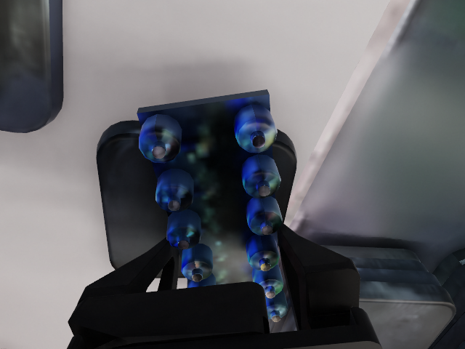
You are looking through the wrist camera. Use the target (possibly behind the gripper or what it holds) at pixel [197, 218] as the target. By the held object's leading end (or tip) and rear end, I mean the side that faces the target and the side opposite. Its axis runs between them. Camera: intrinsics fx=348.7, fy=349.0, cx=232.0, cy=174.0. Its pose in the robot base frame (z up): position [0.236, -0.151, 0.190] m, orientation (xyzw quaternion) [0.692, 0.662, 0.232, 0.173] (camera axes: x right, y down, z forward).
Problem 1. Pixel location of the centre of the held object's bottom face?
(225, 225)
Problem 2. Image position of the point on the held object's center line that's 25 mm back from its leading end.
(228, 256)
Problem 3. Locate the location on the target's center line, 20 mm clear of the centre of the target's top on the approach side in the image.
(197, 240)
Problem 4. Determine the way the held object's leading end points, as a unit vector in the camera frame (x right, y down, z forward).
[-0.09, -0.58, 0.81]
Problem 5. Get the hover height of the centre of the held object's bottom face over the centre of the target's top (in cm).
0.89 cm
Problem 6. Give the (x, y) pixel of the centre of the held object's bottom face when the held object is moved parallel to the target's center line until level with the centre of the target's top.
(224, 215)
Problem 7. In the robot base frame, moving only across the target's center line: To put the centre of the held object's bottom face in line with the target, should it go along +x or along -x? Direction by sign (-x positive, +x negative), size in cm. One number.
-0.03
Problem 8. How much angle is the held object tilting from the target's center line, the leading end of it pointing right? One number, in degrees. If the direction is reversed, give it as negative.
0
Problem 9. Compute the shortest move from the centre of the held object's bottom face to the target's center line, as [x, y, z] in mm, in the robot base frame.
[0.3, -17.0, 0.0]
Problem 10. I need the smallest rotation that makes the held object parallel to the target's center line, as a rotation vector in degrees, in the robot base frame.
[0, -2, 0]
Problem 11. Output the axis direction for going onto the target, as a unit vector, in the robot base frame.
[0.00, 0.00, -1.00]
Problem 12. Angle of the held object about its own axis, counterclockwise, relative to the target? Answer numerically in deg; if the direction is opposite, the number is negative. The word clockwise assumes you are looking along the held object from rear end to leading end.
12
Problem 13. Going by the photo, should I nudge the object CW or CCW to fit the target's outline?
Nudge it 12° CW.
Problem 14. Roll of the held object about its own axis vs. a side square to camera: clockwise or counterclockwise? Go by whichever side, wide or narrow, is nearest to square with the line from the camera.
counterclockwise
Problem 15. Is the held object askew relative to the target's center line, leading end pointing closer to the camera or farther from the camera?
closer
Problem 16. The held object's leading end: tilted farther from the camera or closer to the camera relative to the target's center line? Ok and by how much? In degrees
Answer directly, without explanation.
closer, 2°
